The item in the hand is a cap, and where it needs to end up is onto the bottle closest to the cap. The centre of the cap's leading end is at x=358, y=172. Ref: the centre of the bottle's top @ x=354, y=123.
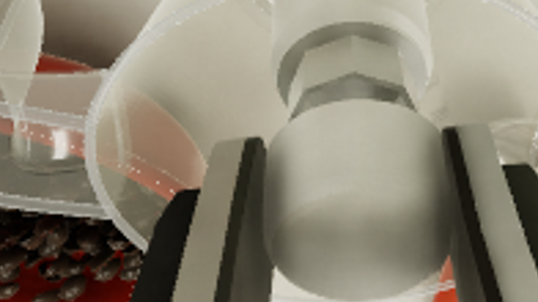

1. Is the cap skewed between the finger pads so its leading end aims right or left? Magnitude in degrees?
0 degrees

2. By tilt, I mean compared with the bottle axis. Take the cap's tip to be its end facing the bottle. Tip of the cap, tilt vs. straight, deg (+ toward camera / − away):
-4°

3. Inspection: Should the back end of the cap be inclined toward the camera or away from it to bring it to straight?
The back end should be inclined 4° away from the camera.

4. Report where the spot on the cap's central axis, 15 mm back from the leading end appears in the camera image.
x=361, y=250

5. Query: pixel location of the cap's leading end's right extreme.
x=452, y=167

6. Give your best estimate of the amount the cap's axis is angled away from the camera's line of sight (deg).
48 degrees

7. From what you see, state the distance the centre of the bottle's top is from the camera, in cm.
10.3 cm

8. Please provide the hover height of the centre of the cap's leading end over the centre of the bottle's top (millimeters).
14.2 mm

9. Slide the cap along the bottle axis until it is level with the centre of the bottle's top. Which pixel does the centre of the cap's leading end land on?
x=355, y=112
